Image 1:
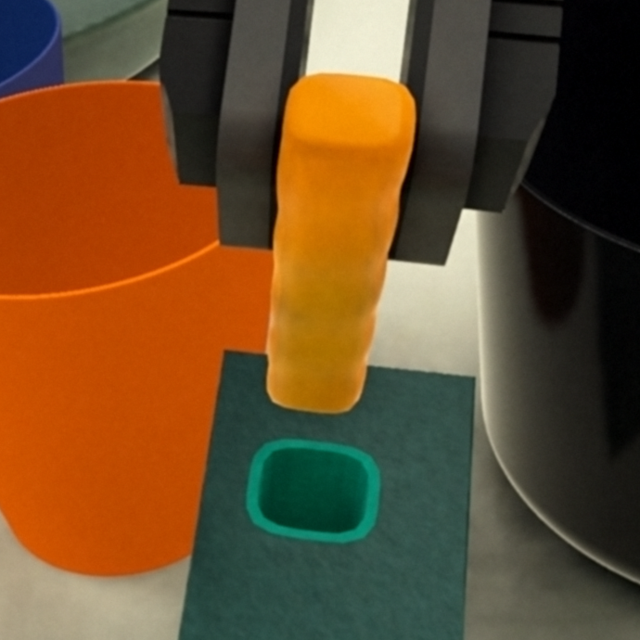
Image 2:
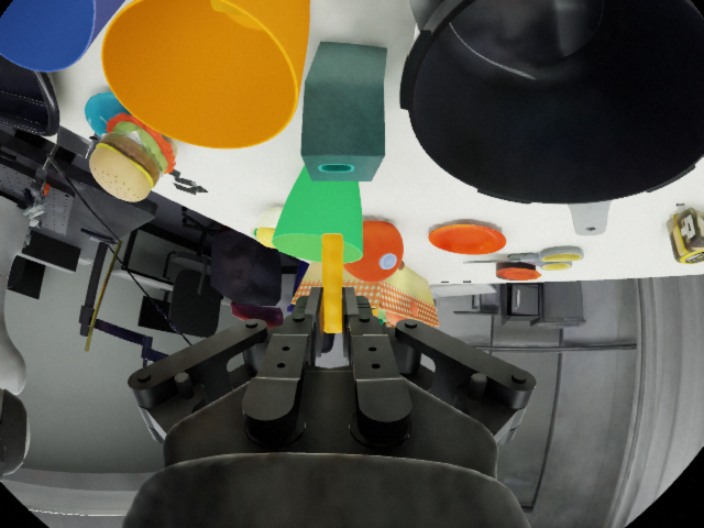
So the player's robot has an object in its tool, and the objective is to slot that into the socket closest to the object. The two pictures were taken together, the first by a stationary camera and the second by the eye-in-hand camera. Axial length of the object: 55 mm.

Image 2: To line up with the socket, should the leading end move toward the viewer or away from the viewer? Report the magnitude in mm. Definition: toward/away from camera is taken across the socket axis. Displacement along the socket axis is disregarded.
toward, 4 mm

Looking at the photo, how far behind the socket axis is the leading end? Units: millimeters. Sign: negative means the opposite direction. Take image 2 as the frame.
4

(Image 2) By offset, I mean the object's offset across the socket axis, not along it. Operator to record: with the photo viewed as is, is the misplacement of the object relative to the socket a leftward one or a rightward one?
Leftward

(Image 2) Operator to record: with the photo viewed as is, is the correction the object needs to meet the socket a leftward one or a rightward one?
Rightward

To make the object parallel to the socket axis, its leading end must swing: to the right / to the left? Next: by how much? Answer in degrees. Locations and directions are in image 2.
0°

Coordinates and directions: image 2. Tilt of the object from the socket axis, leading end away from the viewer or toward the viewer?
toward

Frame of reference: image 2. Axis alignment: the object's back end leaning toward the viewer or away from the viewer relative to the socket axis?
away
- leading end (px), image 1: (313, 381)
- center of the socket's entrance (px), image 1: (313, 489)
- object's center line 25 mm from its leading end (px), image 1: (326, 281)
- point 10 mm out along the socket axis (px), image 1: (317, 454)
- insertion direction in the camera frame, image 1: [0.07, 0.52, 0.85]
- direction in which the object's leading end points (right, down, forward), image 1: [0.09, 0.40, 0.91]
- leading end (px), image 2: (332, 233)
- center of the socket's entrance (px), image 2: (336, 168)
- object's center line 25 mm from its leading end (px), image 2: (332, 280)
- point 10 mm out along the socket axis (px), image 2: (336, 186)
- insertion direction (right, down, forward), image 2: [0.01, -1.00, -0.06]
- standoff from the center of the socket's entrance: 34 mm
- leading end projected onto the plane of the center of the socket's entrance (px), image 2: (333, 170)
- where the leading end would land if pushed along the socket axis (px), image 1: (298, 512)

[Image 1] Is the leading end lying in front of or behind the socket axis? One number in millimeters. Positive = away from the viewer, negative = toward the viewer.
-4

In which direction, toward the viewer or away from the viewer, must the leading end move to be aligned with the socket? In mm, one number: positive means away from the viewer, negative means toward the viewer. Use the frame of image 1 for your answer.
4

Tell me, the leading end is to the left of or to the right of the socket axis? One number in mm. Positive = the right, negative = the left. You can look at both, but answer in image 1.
-2

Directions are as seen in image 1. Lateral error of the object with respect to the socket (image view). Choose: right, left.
Left
